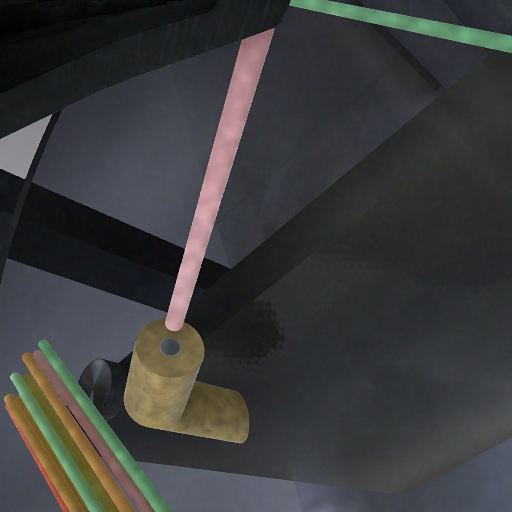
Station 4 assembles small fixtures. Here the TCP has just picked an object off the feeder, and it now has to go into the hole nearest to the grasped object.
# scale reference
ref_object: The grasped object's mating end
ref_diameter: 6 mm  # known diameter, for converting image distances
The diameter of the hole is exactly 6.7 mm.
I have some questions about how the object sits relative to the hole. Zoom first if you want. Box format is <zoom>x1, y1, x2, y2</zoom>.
<zoom>120, 260, 230, 370</zoom>
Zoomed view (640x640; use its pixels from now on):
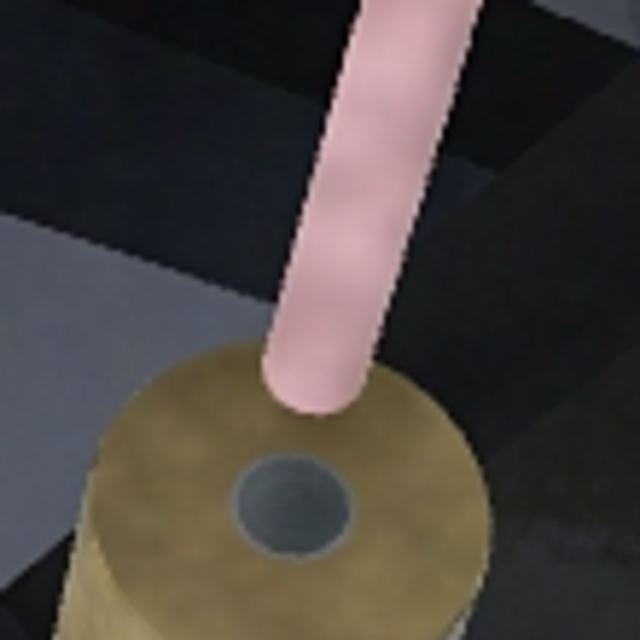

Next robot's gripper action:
Move the object 1.0 mm to the right and 2.6 mm nearer to the camera. Then slide it straight in.

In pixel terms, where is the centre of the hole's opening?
(292, 506)

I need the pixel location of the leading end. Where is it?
(313, 370)

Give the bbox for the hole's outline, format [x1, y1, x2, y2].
[237, 458, 347, 555]

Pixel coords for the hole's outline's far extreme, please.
(306, 460)

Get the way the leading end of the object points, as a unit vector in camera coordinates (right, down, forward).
[-0.25, 0.62, 0.75]

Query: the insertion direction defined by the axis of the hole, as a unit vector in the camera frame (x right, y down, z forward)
[-0.25, 0.62, 0.74]

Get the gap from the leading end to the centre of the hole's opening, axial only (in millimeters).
10.6 mm

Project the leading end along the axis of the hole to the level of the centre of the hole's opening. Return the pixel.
(286, 466)

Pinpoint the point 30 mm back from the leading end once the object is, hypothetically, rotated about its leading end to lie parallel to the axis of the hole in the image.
(403, 57)

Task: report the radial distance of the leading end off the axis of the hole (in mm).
2.8 mm
